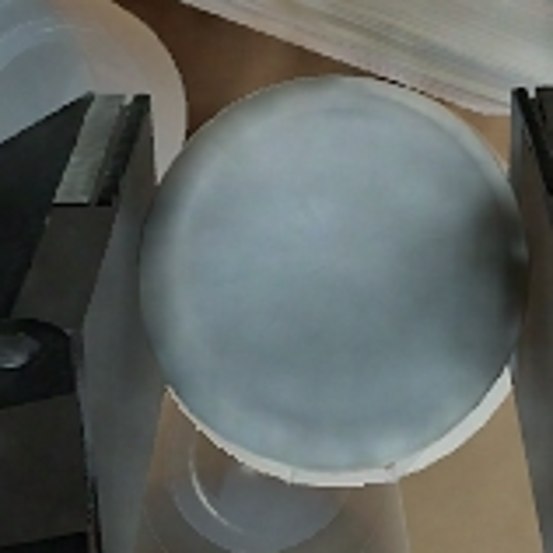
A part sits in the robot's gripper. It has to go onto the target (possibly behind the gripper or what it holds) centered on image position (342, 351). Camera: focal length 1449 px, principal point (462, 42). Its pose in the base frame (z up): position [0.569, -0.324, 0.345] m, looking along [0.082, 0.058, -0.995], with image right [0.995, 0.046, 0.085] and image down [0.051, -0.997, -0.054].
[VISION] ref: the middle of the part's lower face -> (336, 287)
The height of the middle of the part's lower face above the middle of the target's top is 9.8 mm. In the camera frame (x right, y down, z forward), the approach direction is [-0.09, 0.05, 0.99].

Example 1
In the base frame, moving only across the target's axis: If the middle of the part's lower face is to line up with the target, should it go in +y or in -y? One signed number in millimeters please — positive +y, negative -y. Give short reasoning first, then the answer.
Move right ≈ 0.7 mm, along [1.00, 0.05, 0.00]
Move down in the image ≈ 7.2 mm, along [0.05, -1.00, 0.00]
y: 0.7 × 0.05 + 7.2 × -1.0 = -7.2 mm
So: -7.2
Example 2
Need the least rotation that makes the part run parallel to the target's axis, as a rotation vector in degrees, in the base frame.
[13, 1, 0]
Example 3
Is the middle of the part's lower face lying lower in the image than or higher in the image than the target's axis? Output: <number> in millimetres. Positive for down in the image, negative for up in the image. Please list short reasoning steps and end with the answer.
Leading end at (336, 287), target at (342, 351)
Gap along the axis ≈ 9.8 mm
Pushed straight on, it lands at (336, 276)
Its miss has a component of 75.0 px up in the image
Scale that way ≈ 10.38 px/mm
Offset = 75.0 / 10.38 = 7.2 mm
So: -7.2
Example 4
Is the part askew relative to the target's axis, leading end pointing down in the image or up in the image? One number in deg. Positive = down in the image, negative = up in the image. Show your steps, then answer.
Leading end at (336, 287)
10 mm back along its center line: (335, 273)
If it were straight, that would be at (336, 301)
The difference has a component of 27.3 px up in the image
At about 12.03 px/mm, that's 27.3 / 12.03 = 2.3 mm
Its back end leans asin(2.3 / 10) = 13° that way, so its leading end points down in the image
So: 13
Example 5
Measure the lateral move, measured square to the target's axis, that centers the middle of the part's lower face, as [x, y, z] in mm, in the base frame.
[1.0, -7.2, 0.0]
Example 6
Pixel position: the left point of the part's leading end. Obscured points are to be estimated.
(154, 289)
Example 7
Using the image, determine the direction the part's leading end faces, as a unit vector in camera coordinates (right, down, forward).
[-0.08, 0.28, 0.96]
